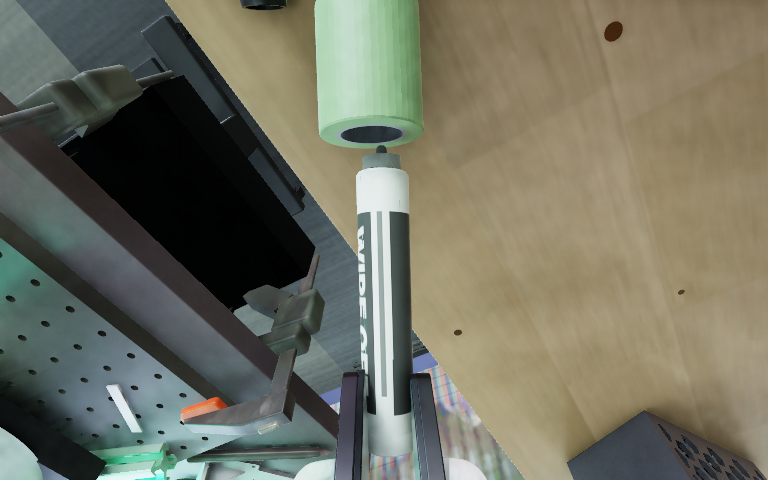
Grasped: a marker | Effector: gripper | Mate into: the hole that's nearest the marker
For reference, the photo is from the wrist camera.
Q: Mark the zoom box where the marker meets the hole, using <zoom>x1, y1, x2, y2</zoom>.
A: <zoom>260, 80, 500, 320</zoom>
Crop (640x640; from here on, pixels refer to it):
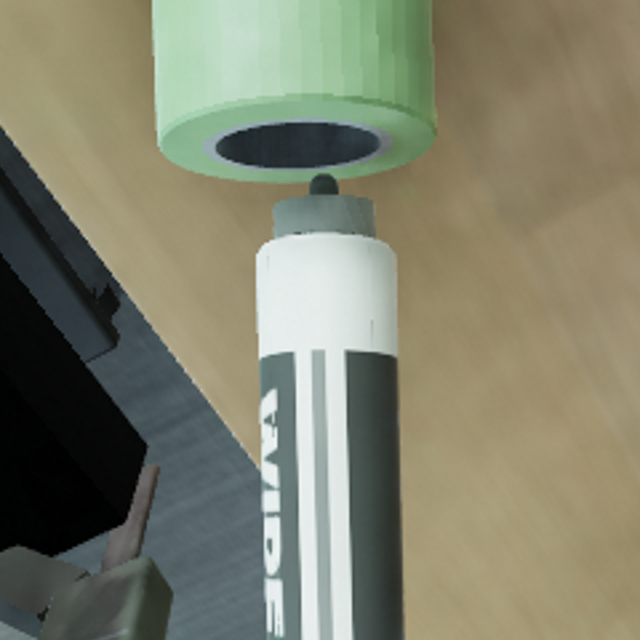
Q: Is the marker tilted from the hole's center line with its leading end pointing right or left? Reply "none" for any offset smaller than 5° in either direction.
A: none
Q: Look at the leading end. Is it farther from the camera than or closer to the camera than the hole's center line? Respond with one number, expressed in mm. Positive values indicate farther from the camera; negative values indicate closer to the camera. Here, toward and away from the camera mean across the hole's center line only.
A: +4
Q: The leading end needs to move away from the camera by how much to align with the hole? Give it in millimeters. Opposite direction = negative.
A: -4
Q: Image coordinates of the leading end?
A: (323, 173)
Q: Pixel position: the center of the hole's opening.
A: (298, 147)
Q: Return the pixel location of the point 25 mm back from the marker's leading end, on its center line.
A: (328, 368)
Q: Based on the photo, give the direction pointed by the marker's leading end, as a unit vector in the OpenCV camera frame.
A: [-0.02, -1.00, 0.03]
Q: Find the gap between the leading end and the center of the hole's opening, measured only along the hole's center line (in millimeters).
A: 2
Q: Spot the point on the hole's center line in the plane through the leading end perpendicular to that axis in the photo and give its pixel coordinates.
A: (298, 165)
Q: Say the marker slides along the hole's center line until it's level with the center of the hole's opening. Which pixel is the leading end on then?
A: (322, 155)
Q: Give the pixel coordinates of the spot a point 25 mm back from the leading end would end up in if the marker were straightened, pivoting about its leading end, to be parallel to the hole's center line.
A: (331, 368)
